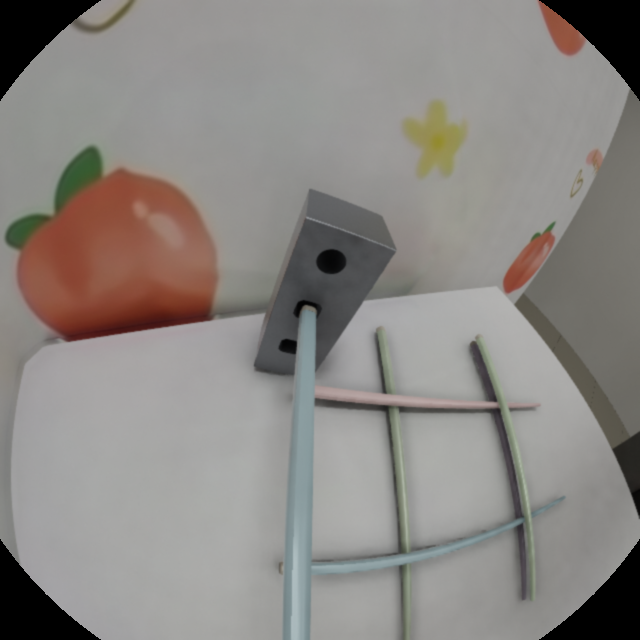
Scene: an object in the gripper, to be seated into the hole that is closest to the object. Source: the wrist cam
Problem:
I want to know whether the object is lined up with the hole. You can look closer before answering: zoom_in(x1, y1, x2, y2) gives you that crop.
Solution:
zoom_in(250, 260, 360, 370)
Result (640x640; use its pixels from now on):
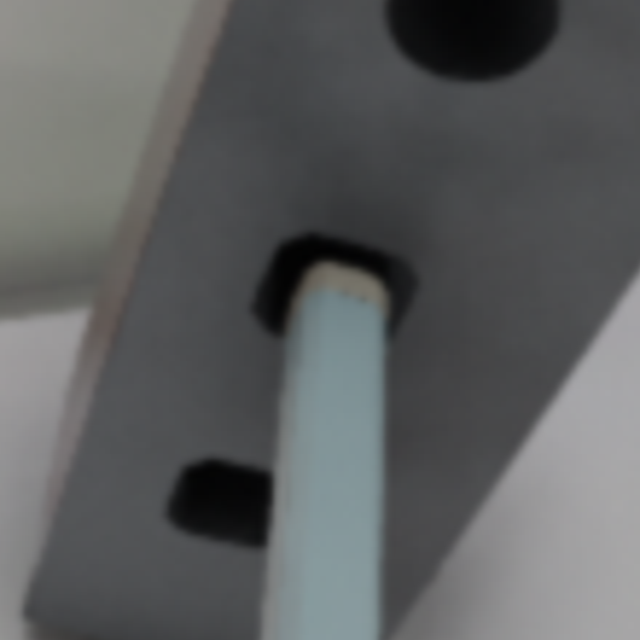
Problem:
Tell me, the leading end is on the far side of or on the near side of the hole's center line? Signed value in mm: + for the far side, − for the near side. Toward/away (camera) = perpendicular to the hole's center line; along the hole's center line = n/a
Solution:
-4.8
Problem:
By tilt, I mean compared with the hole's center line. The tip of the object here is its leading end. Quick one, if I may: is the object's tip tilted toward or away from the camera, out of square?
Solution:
Away
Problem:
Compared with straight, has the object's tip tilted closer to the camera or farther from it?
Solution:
Farther from the camera.
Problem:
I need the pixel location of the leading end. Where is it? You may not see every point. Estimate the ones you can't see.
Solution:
[338, 295]
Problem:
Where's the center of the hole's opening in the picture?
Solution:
[334, 296]
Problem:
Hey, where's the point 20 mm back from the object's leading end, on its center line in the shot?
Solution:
[328, 458]
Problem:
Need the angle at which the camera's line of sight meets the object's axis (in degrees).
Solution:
35
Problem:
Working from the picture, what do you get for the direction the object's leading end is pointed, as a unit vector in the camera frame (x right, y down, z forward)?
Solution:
[0.00, -0.60, 0.80]
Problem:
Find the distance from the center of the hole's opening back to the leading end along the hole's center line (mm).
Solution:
4.8
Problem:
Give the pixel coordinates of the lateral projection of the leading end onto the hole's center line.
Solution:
[332, 337]
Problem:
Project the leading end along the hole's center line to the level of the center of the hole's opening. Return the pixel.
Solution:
[340, 255]
